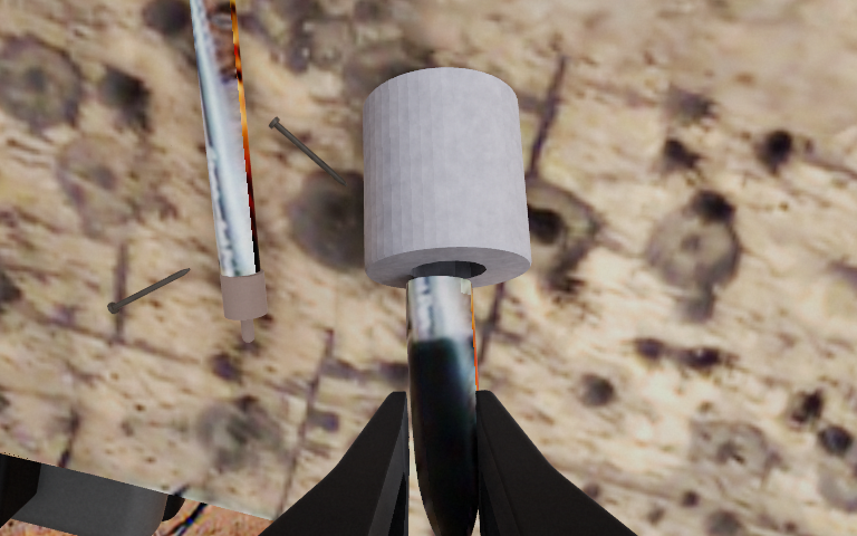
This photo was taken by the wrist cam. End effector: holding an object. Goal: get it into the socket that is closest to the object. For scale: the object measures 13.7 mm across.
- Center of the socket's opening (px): [448, 271]
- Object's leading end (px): [438, 282]
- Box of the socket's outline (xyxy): [410, 260, 485, 280]
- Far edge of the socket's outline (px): [448, 280]
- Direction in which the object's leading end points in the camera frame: [-0.03, -0.97, 0.25]
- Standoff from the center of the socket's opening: 1.0 mm
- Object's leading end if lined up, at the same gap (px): [448, 276]
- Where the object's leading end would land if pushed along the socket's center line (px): [438, 277]
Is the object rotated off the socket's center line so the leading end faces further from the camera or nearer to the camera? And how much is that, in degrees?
Nearer, 1°
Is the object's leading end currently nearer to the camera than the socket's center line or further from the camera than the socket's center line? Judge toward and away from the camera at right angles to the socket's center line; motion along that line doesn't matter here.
Further
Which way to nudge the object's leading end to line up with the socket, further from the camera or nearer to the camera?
Nearer
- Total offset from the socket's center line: 5.2 mm
